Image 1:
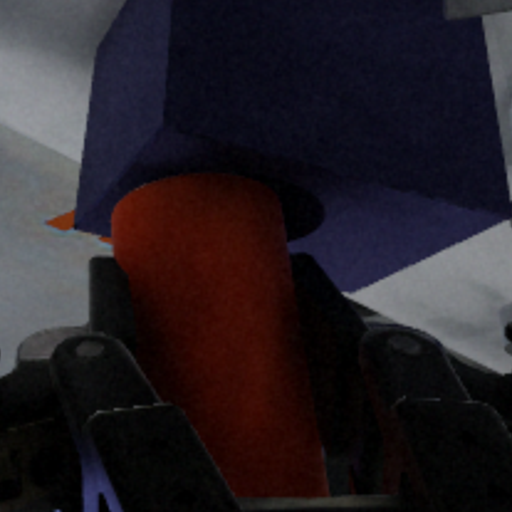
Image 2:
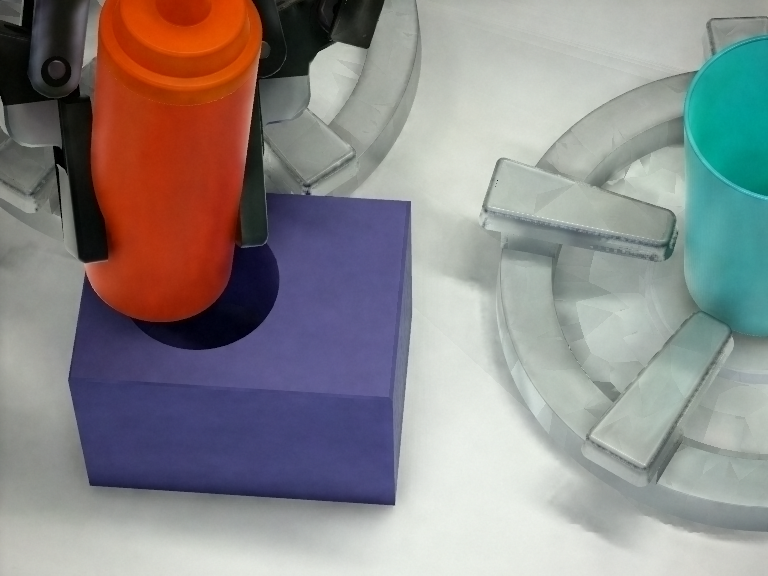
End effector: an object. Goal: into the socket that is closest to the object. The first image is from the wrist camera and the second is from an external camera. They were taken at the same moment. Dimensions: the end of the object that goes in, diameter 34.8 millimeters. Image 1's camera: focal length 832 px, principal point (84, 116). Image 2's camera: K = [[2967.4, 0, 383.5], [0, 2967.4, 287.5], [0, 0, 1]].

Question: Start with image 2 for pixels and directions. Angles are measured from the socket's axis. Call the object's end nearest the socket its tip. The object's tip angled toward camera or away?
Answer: toward
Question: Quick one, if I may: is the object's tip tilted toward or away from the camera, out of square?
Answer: Toward
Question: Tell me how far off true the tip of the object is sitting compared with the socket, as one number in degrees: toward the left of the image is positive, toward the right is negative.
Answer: 8°
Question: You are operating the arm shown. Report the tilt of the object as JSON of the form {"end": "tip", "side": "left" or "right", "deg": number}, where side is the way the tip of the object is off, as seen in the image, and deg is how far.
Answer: {"end": "tip", "side": "left", "deg": 8}
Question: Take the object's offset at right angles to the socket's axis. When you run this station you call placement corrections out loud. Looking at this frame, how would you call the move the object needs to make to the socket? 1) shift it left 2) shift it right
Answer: 2
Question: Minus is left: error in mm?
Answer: -9.3 mm
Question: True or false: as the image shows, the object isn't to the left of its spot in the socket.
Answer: False
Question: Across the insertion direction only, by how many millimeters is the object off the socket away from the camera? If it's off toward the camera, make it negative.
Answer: +4.7 mm
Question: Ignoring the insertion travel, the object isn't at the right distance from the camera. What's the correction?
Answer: Bring it closer to the camera.
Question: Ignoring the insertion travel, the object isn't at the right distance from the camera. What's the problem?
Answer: It's too far from the camera.
